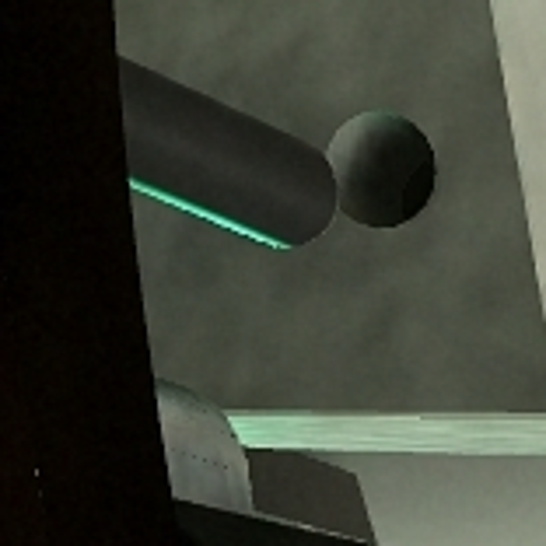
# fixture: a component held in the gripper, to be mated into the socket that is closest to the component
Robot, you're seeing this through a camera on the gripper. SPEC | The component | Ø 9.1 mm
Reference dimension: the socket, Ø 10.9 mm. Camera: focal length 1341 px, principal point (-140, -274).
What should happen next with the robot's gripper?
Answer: Tilt the component's tail end 12.9° to the near side, pivoting on its leading end. Shift the component 5.4 mm toward the top of the picture and 2.8 mm to the far side. Then guide it straight in.
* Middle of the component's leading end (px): (306, 200)
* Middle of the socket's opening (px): (378, 168)
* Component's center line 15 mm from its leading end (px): (184, 147)
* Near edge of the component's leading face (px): (343, 219)
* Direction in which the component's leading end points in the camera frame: [0.80, 0.43, 0.40]
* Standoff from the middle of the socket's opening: 15.0 mm
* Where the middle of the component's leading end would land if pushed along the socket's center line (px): (383, 235)
